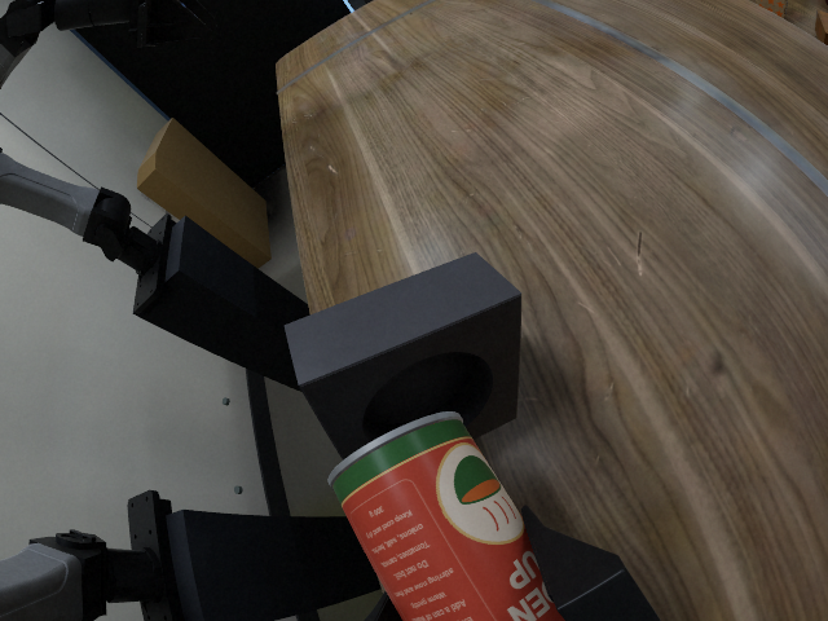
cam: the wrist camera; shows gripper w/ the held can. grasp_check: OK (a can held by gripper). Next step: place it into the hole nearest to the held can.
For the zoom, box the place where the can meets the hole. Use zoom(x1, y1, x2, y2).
zoom(250, 201, 670, 621)
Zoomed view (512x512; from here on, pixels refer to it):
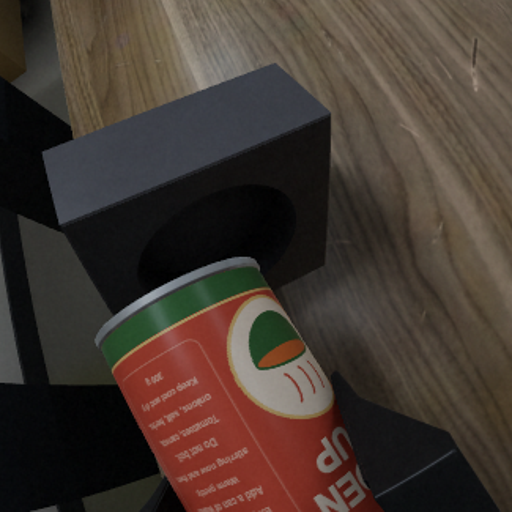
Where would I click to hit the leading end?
x=177, y=306
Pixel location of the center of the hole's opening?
x=221, y=252
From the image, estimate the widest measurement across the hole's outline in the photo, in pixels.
174 px
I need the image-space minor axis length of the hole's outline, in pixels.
100 px
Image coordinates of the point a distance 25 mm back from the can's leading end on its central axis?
x=210, y=364
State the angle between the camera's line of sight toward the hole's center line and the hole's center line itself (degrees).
54.9 degrees
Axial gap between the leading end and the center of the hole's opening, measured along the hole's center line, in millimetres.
13.0 mm
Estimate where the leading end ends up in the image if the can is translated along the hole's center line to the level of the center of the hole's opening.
x=165, y=280
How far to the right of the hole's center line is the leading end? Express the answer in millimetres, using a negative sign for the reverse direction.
-24.1
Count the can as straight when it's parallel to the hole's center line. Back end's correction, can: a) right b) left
b
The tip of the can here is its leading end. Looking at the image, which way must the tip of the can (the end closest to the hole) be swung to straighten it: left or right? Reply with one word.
right
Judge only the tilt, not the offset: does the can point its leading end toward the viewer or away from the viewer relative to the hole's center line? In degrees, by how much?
toward, 18.1 degrees
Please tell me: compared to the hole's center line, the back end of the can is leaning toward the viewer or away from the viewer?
away
